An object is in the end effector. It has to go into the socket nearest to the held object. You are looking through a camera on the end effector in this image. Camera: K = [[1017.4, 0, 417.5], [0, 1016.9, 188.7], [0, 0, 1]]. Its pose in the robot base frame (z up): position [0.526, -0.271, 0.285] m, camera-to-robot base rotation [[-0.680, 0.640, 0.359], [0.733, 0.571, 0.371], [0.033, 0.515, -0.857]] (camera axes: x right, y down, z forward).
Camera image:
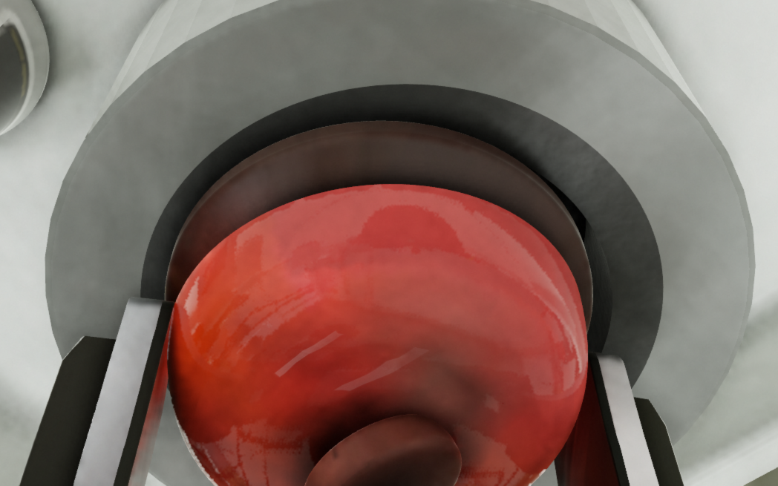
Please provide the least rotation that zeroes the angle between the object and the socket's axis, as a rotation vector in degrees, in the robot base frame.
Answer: [2, -2, 0]
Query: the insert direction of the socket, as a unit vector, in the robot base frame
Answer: [0.00, 0.00, -1.00]
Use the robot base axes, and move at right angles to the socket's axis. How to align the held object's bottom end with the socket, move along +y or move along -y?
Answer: +y
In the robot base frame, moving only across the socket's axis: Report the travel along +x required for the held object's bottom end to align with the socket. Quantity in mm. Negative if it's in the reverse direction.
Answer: 2
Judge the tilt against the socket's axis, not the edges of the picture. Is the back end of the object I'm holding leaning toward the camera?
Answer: No.
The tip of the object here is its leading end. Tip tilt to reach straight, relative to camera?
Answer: 2° away from the camera.
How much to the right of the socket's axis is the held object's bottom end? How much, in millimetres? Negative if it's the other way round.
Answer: -4
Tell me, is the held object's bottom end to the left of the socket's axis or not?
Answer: yes
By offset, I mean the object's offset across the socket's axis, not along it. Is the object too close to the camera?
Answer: Yes.
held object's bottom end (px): (380, 301)
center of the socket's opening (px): (404, 319)
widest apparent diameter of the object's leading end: 420 px
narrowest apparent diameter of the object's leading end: 326 px
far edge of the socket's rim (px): (405, 469)
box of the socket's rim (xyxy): [193, 135, 611, 469]
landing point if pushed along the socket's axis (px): (380, 289)
